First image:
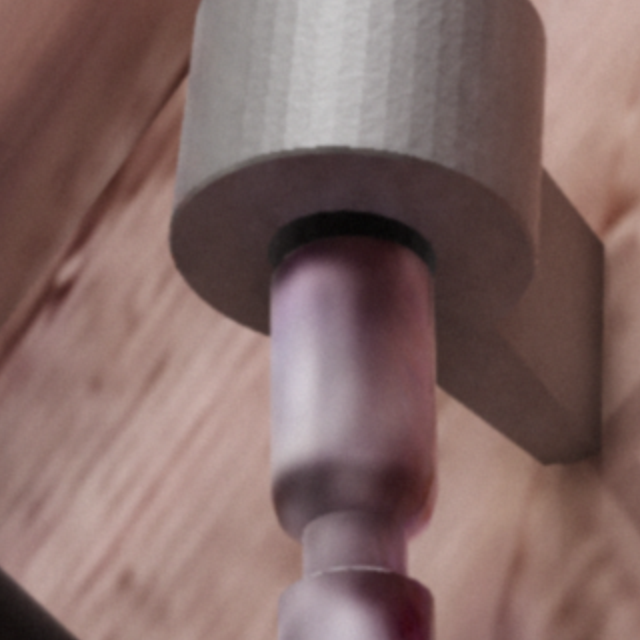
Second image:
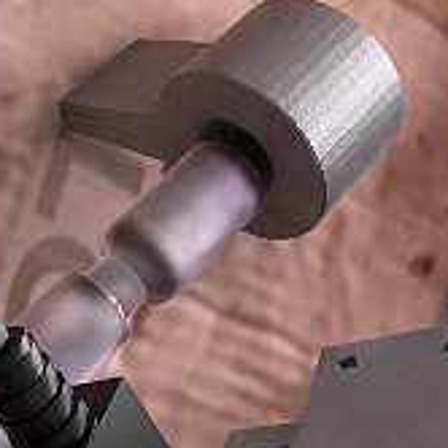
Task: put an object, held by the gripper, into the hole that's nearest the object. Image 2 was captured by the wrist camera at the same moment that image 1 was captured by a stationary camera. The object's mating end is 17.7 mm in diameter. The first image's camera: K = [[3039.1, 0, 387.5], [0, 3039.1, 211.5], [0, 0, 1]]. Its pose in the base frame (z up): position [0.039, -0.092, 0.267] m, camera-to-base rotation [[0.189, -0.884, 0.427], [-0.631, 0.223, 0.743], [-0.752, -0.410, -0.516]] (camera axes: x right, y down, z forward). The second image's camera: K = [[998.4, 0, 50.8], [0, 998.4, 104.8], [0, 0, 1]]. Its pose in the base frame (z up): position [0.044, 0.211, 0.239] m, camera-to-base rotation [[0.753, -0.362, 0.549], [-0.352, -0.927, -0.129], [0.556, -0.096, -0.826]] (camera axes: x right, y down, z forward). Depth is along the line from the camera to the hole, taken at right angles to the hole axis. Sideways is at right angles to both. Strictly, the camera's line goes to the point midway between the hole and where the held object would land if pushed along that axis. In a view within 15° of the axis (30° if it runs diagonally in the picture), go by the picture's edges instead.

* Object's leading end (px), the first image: [351, 275]
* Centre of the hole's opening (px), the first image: [352, 258]
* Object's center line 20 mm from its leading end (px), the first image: [353, 436]
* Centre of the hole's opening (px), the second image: [233, 158]
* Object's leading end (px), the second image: [230, 174]
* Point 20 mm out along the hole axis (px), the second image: [173, 217]
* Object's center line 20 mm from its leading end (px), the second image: [165, 237]
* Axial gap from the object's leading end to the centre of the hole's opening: 3.5 mm
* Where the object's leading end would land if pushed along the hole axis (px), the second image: [240, 164]
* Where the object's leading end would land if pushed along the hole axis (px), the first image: [354, 249]
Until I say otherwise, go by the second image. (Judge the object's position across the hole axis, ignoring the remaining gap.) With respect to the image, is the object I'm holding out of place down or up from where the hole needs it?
down
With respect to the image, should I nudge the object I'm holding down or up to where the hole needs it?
up
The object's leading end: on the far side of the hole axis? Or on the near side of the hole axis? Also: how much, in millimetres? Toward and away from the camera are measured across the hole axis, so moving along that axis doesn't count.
Near side, 0.2 mm
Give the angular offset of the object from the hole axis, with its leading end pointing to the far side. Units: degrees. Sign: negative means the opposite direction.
-5
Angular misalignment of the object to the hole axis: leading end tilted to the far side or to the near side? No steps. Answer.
Near side
